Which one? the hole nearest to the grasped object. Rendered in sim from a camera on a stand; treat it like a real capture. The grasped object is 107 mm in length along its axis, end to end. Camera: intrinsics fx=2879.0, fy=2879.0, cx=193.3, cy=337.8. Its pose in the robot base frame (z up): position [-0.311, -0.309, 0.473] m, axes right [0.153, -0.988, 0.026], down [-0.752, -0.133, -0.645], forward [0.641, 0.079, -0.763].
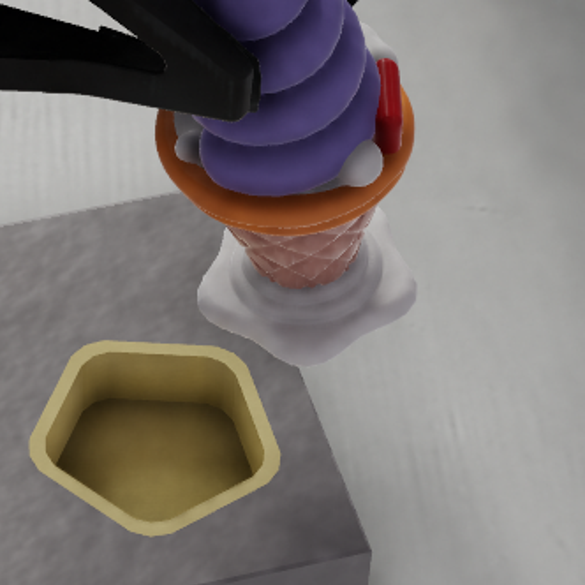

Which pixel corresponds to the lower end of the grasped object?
(307, 282)

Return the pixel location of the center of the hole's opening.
(155, 430)

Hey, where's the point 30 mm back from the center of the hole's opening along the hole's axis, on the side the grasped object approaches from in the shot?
(157, 332)

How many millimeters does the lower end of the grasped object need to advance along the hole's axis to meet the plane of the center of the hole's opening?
27 mm

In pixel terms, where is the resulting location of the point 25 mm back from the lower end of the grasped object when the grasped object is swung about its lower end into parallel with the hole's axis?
(314, 194)

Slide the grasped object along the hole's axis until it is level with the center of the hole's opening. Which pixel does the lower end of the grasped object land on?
(299, 371)

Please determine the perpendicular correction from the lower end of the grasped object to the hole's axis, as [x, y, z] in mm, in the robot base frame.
[-20.0, 26.2, 0.0]

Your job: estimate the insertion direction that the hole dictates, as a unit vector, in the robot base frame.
[0.00, 0.00, -1.00]

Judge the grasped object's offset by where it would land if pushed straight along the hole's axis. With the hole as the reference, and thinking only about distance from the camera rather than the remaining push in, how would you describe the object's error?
Further from the camera than the target

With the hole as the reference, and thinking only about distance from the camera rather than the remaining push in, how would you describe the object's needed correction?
Closer to the camera

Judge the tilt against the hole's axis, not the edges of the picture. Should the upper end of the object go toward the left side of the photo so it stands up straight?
No

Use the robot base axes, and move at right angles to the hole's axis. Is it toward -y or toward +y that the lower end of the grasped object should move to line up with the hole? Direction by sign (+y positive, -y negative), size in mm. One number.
26

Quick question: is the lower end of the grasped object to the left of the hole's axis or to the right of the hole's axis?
right

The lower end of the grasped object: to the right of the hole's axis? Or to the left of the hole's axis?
right
